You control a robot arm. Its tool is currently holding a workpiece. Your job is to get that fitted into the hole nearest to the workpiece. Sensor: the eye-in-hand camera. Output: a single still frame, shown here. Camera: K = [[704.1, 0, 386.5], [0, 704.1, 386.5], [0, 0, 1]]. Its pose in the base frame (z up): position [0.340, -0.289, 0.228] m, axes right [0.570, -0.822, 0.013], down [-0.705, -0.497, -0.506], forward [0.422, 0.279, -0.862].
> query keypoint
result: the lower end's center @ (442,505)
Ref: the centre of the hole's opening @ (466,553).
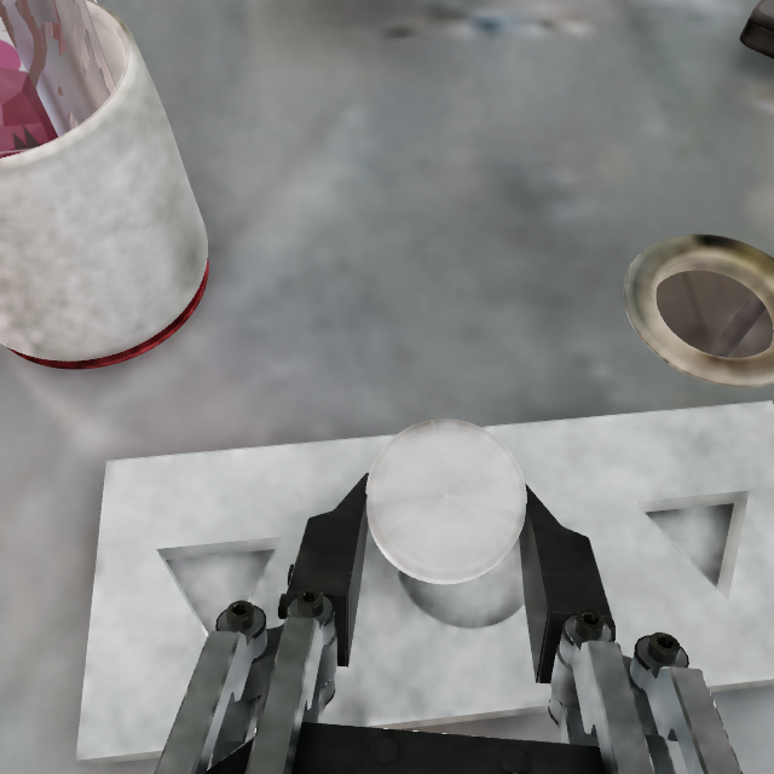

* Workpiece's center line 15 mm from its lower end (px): (445,497)
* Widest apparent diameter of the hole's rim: 148 px
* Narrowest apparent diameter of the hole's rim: 139 px
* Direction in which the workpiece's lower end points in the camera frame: [0.03, 0.30, 0.95]
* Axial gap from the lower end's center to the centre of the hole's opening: 2.11 cm
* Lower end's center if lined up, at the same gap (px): (475,530)
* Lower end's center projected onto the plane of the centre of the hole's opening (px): (437,530)
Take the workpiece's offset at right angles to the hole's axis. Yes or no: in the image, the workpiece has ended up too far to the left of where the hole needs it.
Yes
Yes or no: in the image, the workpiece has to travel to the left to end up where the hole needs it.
No
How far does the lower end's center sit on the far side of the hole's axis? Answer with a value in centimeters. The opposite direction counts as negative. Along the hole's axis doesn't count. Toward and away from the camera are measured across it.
0.41
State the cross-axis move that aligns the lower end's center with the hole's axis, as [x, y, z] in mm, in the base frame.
[-1.0, -11.1, 0.0]
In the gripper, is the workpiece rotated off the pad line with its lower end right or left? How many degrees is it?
0 deg
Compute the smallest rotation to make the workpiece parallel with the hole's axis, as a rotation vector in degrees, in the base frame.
[-6, 12, 0]
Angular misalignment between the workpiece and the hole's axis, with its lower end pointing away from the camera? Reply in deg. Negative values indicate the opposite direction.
13
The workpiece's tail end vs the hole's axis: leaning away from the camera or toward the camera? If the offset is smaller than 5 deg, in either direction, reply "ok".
Toward
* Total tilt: 13 deg
